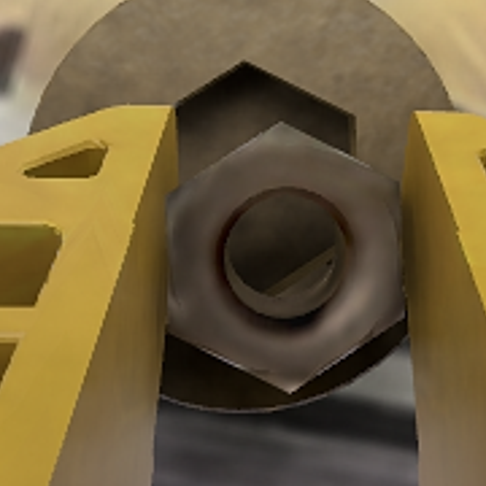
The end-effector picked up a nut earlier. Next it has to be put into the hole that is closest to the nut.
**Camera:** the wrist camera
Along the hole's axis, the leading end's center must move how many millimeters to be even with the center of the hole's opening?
Unclear from nearly end-on: roughly 0 to 5 mm. A side view would help.
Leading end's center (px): (281, 242)
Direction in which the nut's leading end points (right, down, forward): [-0.10, 0.10, 0.99]
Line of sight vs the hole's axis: 3 deg
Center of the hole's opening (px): (247, 184)
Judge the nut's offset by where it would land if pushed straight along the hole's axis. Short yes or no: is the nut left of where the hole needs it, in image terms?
No
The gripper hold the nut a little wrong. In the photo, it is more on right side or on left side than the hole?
Right side
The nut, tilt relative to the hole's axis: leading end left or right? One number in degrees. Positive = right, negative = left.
0
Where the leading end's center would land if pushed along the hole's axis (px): (281, 241)
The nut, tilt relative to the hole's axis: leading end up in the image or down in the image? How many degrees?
0 deg
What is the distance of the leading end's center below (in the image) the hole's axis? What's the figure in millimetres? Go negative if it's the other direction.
5
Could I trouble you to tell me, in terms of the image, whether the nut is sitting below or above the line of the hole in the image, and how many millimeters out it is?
Below, 5 mm
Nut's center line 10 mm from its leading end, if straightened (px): (284, 254)
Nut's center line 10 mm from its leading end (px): (284, 254)
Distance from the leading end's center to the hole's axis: 6 mm
